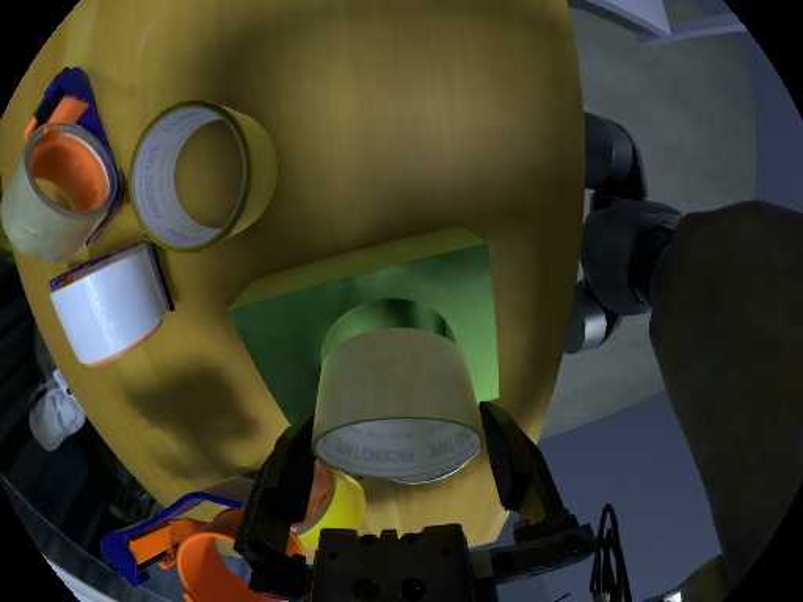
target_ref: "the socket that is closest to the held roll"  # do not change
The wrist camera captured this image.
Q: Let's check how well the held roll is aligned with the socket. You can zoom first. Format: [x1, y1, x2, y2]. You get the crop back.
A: [300, 240, 540, 480]
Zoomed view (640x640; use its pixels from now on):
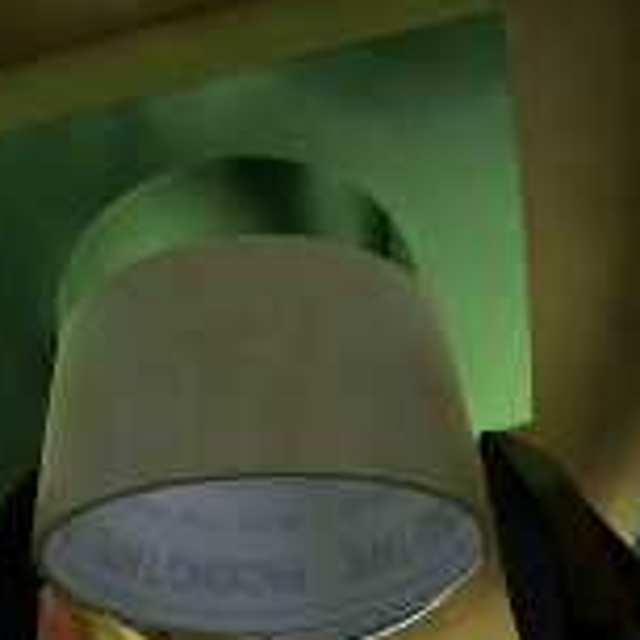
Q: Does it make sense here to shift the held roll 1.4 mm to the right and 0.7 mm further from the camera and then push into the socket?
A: No. That move goes the wrong way. Tilt the held roll's rear end 5 degrees to the right and 15 degrees nearer to the camera, pivoting on its leading end. Move the held roll 1.4 mm to the left and 0.7 mm further from the camera. Then push it straight in.
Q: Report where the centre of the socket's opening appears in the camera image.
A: (241, 324)
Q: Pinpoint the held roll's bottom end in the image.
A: (255, 369)
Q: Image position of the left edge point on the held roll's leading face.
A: (65, 380)
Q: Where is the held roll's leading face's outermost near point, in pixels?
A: (228, 233)
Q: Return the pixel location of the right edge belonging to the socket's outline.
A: (419, 294)
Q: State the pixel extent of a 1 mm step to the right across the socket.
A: 4.5
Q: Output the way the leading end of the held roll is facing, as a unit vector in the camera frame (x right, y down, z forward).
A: [-0.05, -0.64, 0.76]
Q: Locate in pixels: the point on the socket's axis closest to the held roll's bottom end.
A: (248, 373)
